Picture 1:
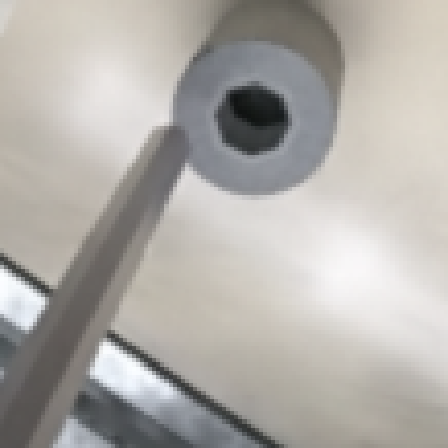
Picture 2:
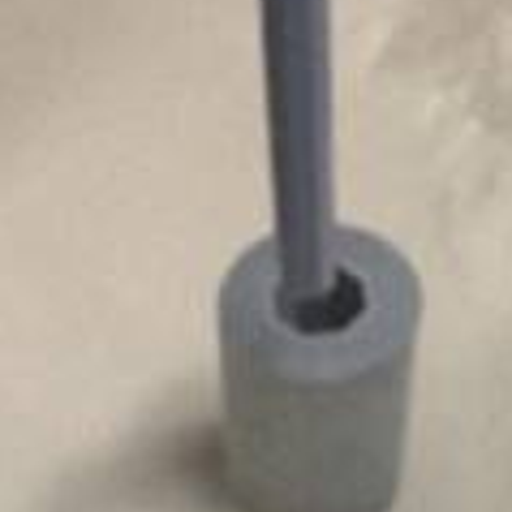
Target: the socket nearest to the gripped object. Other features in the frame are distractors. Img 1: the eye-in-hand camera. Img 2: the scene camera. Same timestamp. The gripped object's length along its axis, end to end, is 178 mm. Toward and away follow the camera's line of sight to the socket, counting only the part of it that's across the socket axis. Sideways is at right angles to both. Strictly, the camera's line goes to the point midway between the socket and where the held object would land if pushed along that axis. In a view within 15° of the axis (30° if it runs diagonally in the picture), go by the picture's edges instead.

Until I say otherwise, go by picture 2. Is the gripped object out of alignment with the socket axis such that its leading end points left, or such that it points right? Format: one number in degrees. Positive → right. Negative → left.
+3
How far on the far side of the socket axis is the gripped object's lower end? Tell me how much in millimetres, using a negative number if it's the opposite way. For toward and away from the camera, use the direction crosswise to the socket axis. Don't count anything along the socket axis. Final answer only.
-11.1
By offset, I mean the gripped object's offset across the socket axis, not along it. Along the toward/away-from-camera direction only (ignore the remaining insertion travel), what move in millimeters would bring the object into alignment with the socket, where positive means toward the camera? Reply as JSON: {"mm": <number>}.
{"mm": -11.1}
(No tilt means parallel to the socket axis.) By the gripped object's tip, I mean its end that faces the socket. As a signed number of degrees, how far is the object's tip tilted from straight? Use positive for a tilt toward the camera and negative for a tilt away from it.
+3°
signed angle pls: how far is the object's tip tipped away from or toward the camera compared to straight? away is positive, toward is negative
-3°
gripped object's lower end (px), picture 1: (169, 145)
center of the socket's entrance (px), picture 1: (252, 119)
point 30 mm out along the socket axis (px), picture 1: (232, 171)
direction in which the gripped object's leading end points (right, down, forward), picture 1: [0.11, -0.15, 0.98]
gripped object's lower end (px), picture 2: (306, 283)
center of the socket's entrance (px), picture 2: (319, 298)
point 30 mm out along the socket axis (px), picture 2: (324, 126)
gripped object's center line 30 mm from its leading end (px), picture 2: (297, 80)
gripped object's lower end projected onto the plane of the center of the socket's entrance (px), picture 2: (305, 366)
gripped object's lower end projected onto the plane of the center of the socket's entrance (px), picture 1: (183, 120)
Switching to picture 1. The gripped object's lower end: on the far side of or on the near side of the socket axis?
far side
